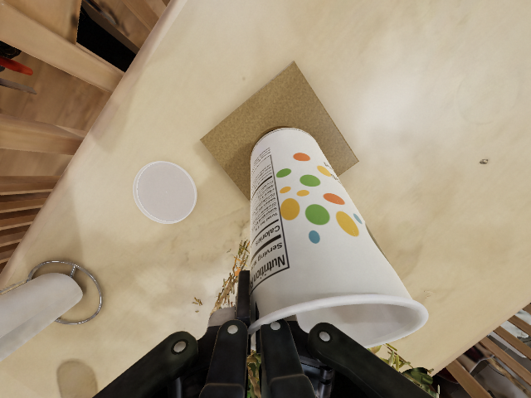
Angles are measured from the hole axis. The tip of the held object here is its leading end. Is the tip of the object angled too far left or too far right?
Too far left
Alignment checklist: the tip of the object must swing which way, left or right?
right
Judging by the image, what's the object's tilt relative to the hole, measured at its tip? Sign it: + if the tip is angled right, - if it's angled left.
-3°
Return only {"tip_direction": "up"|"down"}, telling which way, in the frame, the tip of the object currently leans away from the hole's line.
{"tip_direction": "up"}
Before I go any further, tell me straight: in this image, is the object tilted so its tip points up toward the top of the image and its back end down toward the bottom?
Yes
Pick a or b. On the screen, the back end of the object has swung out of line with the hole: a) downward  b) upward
a
